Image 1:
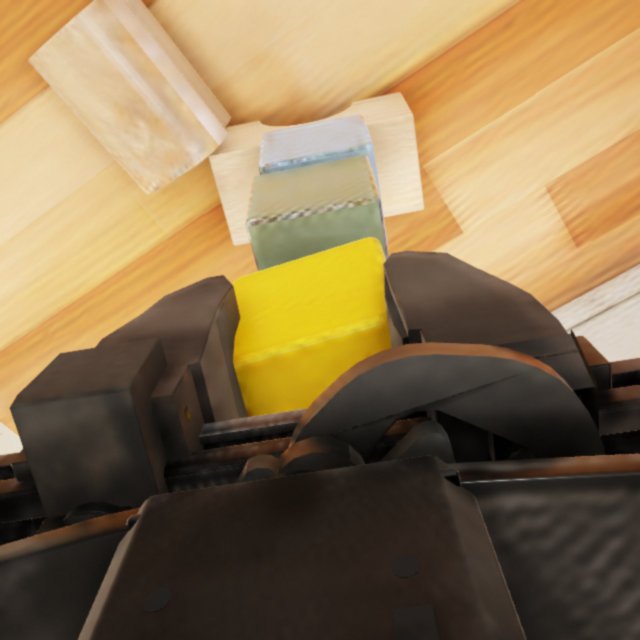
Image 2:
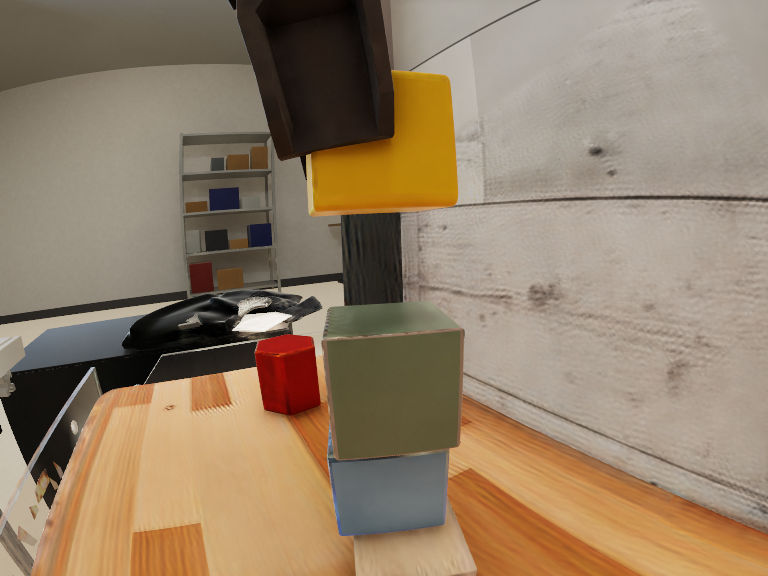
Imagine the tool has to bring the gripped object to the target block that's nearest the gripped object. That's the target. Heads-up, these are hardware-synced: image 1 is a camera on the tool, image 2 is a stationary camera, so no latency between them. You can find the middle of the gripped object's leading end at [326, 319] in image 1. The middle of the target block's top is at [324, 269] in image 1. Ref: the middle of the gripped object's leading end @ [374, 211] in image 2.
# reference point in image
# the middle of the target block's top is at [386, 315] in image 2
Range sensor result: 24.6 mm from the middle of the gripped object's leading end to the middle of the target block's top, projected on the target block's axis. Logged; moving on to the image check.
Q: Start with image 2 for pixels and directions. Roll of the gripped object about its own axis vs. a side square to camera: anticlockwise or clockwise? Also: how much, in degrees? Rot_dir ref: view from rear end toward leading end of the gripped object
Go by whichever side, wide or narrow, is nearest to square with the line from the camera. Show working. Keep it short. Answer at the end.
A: Across its leading end, its midline runs from [310, 215] to [434, 209]
Square to the camera, that would run from [311, 215] to [438, 208]
So it's rolled about 12° anticlockwise
=> 12 degrees anticlockwise

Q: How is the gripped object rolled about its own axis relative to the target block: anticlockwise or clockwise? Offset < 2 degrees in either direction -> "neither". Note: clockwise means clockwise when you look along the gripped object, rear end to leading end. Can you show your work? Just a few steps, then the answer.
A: Across its leading end, its midline runs from [310, 215] to [434, 209]
Matched to the target block, that would run from [310, 215] to [437, 209]
So it's rolled about 7° anticlockwise
=> anticlockwise

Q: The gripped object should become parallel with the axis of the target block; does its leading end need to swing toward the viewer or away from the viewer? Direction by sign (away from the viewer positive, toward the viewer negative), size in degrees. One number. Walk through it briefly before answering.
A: Leading end at [374, 211]
10 mm back along its center line: [372, 168]
If it were straight, that would be at [373, 168]
The difference has a component of 0.1 px toward the viewer
At about 0.72 px/mm, that's 0.1 / 0.72 = 0.1 mm
Its rear end leans asin(0.1 / 10) = 1° that way, so its leading end points away from the viewer
=> -1

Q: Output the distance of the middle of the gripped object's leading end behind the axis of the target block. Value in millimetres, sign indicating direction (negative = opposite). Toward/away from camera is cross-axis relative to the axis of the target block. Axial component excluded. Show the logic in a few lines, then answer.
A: Image 2: leading end at [374, 211], target block at [386, 315]
Image 1: leading end at [326, 319], target block at [324, 269]
Let g be the gap along the axis, d the offset away from image 2's camera, and s the offset to the right in image 2
s ≈ -1.7 mm
In image 2 it looks 23.8 mm out along the axis: 0.97 g + 0.24 d = 23.8
In image 1 it looks -0.3 mm across the axis (right is positive): 1.0 d + 0.02 s = -0.3
Solving: g = 24.6 mm, d = -0.3 mm
=> -0.3

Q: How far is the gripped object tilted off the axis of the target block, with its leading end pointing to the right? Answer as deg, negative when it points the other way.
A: 1

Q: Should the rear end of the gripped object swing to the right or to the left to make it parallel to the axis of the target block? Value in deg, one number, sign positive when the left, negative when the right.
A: -1

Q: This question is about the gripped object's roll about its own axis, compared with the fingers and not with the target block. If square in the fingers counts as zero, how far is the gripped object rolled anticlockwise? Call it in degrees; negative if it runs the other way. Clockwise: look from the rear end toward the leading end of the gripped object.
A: 9

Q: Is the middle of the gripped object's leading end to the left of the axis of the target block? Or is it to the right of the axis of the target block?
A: left

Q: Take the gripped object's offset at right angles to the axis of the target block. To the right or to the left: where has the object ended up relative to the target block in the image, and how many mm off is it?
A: To the left, 1.7 mm
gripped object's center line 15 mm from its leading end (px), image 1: [329, 363]
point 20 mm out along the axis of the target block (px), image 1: [327, 314]
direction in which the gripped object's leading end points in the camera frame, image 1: [-0.03, -0.52, 0.86]
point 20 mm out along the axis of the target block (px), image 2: [383, 230]
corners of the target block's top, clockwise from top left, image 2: [327, 306], [432, 299], [466, 328], [319, 338]
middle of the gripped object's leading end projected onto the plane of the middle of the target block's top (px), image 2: [379, 316]
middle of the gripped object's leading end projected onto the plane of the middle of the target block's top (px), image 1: [322, 262]

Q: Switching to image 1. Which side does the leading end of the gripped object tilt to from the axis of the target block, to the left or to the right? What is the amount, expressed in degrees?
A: 0 degrees
